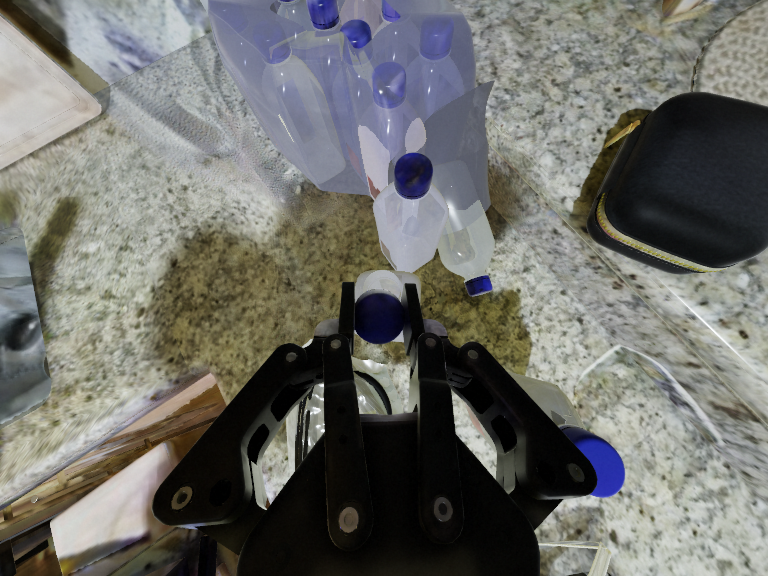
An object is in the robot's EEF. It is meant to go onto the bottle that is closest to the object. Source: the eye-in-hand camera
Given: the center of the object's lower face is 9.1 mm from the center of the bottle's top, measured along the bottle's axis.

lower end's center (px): [377, 312]
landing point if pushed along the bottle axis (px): [378, 313]
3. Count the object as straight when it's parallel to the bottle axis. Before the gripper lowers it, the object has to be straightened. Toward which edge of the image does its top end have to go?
Left
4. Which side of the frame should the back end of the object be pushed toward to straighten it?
Left
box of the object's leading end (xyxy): [353, 288, 401, 335]
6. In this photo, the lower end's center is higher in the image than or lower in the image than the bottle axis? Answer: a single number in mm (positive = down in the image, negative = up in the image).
+17.8
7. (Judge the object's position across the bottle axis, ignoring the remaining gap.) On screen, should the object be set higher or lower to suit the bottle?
higher
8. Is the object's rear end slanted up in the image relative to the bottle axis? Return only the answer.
no
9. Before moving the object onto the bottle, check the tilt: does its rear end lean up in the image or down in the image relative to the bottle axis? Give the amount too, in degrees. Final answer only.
23° down
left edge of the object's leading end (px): [353, 313]
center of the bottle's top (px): [382, 288]
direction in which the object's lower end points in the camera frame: [-0.08, -0.17, 0.98]
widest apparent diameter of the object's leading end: 49 px
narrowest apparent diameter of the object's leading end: 47 px
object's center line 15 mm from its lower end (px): [379, 319]
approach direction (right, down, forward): [0.06, 0.23, 0.97]
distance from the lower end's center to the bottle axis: 17.9 mm
